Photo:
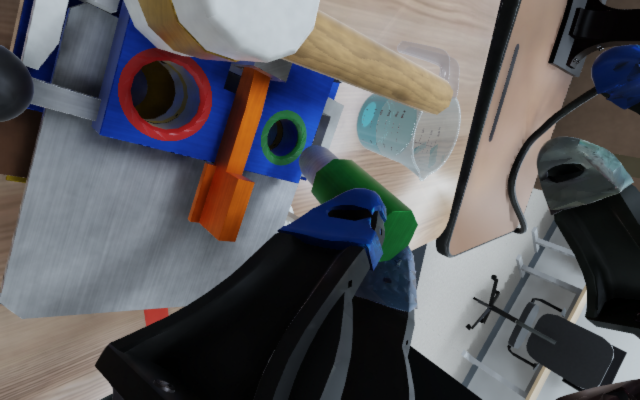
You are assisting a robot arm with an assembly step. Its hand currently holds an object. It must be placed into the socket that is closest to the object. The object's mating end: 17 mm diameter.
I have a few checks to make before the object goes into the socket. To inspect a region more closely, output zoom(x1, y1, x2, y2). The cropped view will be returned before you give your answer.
zoom(230, 70, 410, 250)
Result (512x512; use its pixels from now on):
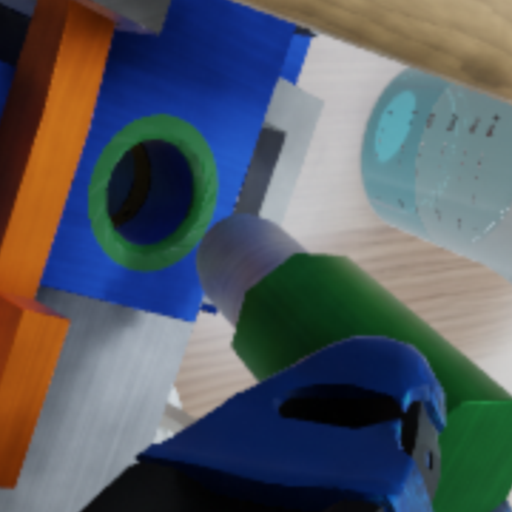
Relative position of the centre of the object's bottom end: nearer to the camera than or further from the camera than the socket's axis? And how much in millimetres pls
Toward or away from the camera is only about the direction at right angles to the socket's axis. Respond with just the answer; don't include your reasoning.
10 mm further
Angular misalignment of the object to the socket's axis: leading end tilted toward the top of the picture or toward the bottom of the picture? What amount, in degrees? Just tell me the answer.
14° up
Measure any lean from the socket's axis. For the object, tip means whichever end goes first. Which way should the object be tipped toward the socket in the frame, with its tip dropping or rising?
dropping
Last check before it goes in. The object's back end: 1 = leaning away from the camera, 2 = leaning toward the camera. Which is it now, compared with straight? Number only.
2
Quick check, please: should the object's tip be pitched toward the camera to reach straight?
Yes
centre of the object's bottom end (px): (233, 252)
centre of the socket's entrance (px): (156, 195)
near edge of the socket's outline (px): (109, 178)
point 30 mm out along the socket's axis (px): (271, 234)
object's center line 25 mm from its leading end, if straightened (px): (337, 291)
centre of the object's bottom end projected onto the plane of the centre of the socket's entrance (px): (189, 235)
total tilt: 16°
